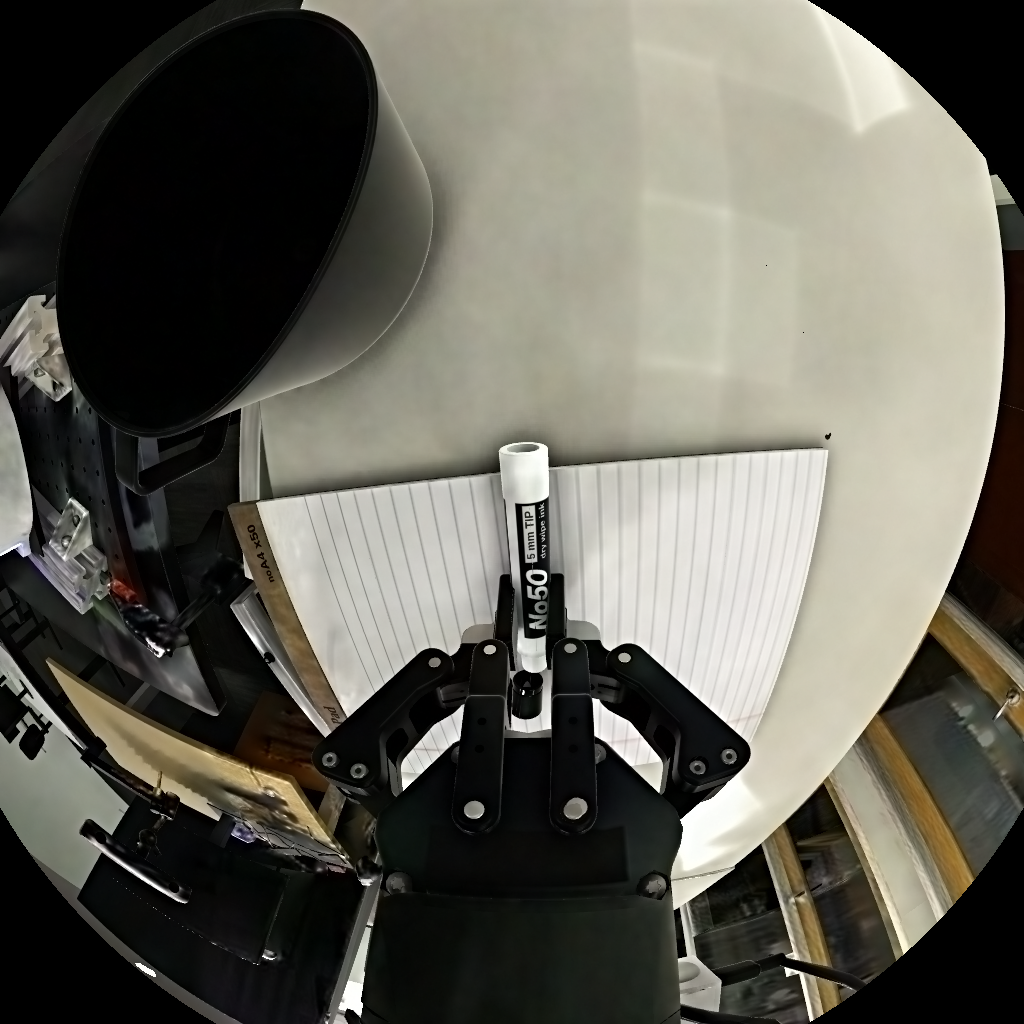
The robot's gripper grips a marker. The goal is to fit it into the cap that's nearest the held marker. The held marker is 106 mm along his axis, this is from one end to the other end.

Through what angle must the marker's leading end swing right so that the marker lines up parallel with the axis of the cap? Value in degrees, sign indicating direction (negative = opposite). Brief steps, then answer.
Leading end at [534, 664]
50 mm back along its center line: [530, 579]
If it were straight, that would be at [542, 577]
The difference has a component of 11.9 px left
At about 2.4 px/mm, that's 11.9 / 2.4 = 5.0 mm
Its back end leans asin(5.0 / 50) = 6° that way, so its leading end points right
Answer: -6

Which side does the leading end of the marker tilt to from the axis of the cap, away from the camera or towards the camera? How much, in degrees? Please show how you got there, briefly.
If it were straight, the marker would be seen about 46° from end-on
It's seen about 44° from end-on
Its back end leans 46 - 44 = 2° towards the camera, so its leading end points away from the camera
Answer: away, 2 degrees

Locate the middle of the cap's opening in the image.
[528, 679]

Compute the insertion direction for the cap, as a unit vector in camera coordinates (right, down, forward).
[-0.04, 0.92, 0.38]

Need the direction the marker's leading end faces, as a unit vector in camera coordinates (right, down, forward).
[0.07, 0.91, 0.41]

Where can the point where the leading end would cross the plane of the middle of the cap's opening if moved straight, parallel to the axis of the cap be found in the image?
[533, 682]
